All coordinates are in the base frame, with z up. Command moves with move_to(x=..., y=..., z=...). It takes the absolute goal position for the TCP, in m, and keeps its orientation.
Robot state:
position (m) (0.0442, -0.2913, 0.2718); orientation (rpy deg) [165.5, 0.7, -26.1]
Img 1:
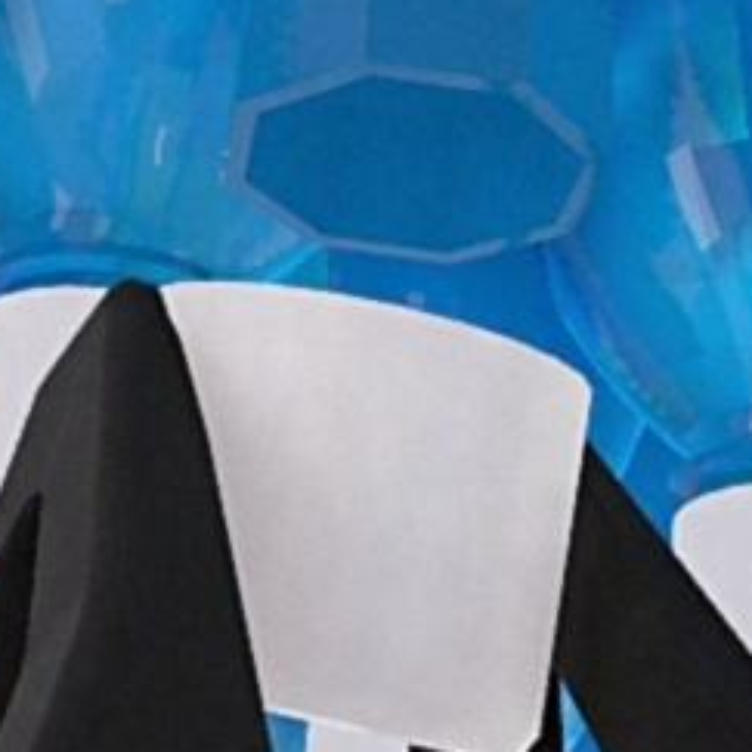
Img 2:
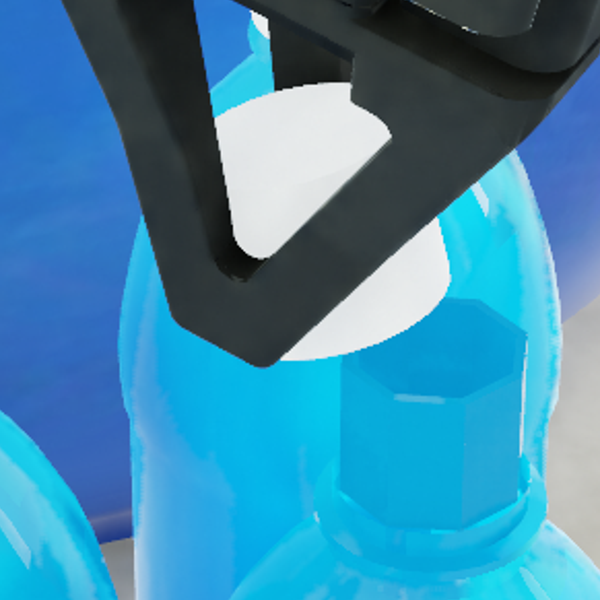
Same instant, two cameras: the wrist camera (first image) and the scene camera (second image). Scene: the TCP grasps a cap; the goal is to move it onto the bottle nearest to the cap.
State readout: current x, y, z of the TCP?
(0.0442, -0.2913, 0.2718)
